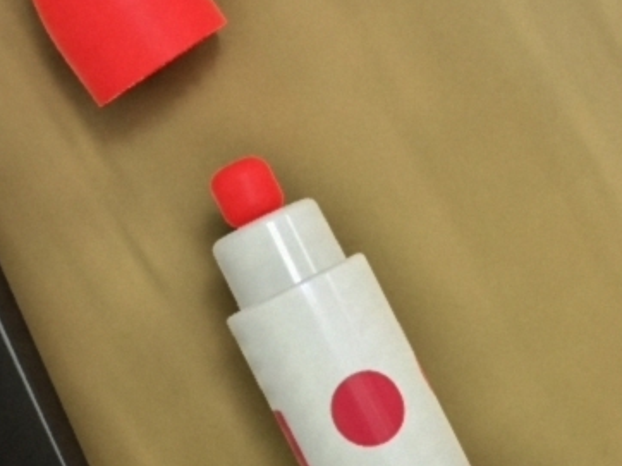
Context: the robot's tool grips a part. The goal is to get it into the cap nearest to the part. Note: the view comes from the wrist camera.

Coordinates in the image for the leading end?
(232, 163)
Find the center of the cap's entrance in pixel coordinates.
(163, 64)
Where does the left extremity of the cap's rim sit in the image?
(114, 97)
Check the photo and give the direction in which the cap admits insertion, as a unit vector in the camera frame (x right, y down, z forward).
[-0.54, -0.80, -0.26]
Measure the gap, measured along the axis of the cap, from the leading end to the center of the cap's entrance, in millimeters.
13 mm
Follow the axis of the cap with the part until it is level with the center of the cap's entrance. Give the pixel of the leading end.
(162, 64)
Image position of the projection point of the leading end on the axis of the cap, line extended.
(230, 159)
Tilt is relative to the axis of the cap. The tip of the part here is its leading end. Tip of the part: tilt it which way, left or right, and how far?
8° to the left
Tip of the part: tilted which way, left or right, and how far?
8° to the right
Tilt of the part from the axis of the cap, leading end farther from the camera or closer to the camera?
farther
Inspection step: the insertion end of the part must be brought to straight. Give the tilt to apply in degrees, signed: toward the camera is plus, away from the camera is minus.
10°
